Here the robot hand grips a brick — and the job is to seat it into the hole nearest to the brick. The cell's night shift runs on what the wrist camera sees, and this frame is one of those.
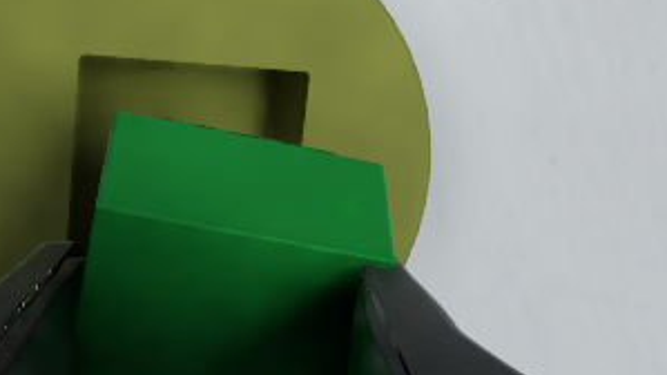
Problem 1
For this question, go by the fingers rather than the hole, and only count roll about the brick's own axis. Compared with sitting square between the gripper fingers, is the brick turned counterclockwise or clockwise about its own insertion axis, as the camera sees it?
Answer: Clockwise

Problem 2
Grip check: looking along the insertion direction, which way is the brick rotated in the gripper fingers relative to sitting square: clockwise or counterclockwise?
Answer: Clockwise

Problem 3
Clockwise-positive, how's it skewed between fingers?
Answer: +13°

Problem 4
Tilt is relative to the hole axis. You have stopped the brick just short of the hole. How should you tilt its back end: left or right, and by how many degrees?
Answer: Right, 16°

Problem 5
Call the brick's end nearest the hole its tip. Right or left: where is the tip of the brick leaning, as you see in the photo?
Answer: right

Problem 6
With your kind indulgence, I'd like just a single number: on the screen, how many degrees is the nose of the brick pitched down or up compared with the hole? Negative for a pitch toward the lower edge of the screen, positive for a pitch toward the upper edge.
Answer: +20°

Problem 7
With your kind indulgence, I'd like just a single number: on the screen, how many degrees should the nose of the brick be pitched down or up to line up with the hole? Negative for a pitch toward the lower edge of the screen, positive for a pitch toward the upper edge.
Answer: -20°

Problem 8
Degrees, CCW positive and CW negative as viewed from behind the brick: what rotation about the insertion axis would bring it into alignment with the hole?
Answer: 4°

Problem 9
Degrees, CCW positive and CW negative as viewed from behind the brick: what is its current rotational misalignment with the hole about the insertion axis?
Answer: -4°

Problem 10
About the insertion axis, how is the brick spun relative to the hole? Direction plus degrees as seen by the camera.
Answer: CW 4°
